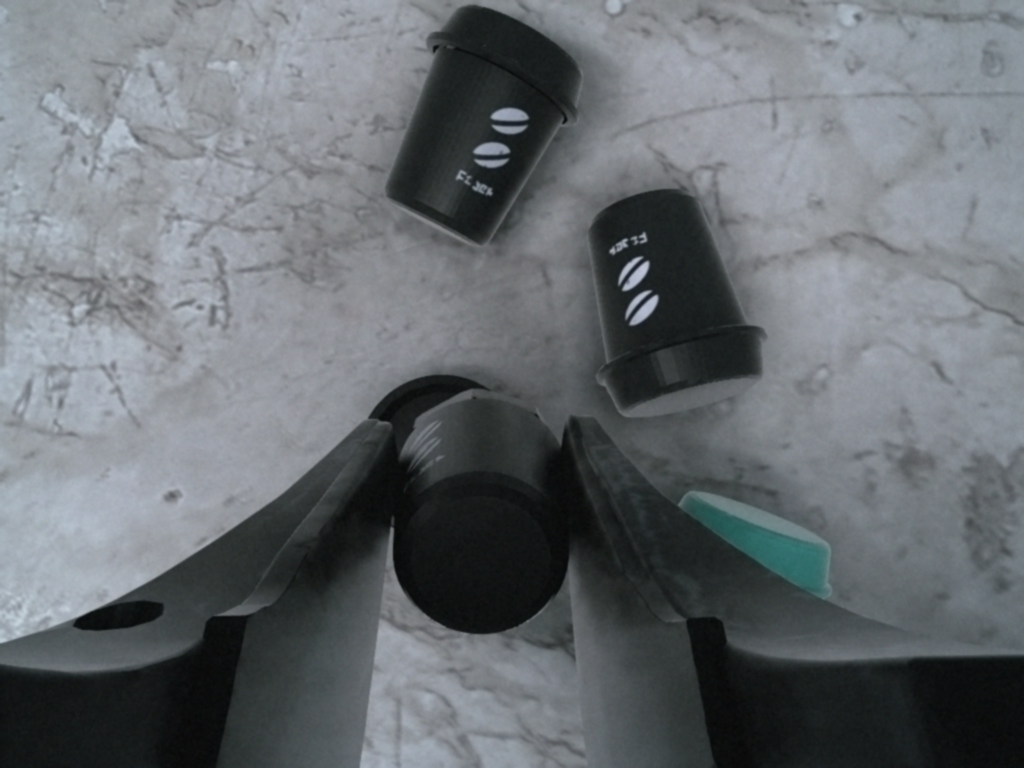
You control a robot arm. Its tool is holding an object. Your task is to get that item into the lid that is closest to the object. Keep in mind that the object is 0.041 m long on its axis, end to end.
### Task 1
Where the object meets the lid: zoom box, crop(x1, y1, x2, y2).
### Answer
crop(270, 220, 730, 680)
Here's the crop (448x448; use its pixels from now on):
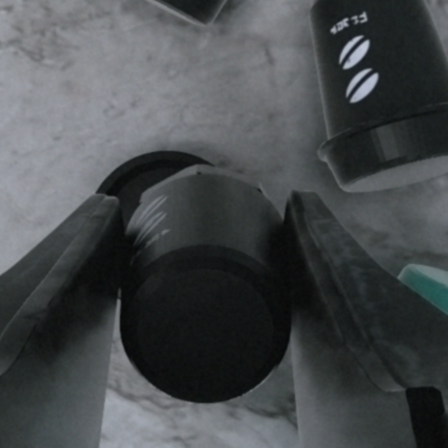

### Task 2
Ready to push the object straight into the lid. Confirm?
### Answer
No. Tilt the object's back end 18° up in the image, pivoting on its leading end. Shift the object 9 mm left and 1 mm up in the image. Then push it straight in.

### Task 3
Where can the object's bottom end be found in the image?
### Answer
(207, 239)

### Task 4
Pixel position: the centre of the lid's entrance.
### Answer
(167, 232)

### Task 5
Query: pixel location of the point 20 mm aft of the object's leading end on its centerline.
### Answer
(206, 278)

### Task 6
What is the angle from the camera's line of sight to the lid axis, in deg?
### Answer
3

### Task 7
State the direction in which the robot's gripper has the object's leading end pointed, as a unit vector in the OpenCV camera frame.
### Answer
[-0.03, -0.24, 0.97]

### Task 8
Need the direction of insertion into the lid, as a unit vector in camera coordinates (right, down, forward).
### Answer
[-0.04, 0.07, 1.00]

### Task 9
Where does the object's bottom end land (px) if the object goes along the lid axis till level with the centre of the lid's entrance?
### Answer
(206, 237)
